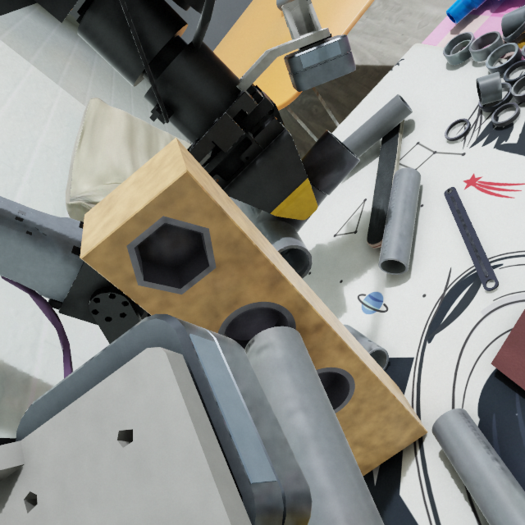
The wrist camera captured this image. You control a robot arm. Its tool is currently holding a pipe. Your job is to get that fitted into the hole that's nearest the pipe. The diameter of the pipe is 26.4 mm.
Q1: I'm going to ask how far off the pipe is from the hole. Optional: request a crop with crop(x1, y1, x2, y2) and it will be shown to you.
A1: crop(80, 190, 400, 510)
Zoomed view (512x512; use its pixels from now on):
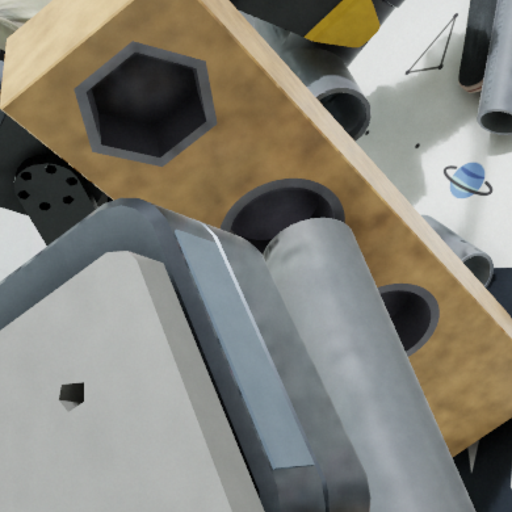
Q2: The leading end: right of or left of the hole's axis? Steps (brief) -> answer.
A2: Leading end at (308, 250), hole at (282, 231)
Gap along the axis ≈ 8.2 mm
Pushed straight in, it lands at (300, 232)
Its miss has a component of 16.6 px right
Scale that way ≈ 3.55 px/mm
Offset = 16.6 / 3.55 = 4.7 mm
Final answer: right
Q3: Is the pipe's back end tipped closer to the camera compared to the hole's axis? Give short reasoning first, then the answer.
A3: Leading end at (308, 250)
50 mm back along its center line: (369, 412)
If it were straight, that would be at (365, 394)
The difference has a component of 21.0 px farther from the camera
At about 2.76 px/mm, that's 21.0 / 2.76 = 7.6 mm
Its back end leans asin(7.6 / 50) = 9° that way, so its leading end points closer to the camera
Final answer: no
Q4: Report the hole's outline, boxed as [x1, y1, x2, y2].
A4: [229, 187, 335, 273]
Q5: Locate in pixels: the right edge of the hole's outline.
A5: (333, 211)
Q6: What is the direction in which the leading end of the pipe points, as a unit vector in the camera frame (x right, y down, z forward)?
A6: [-0.27, -0.62, 0.73]
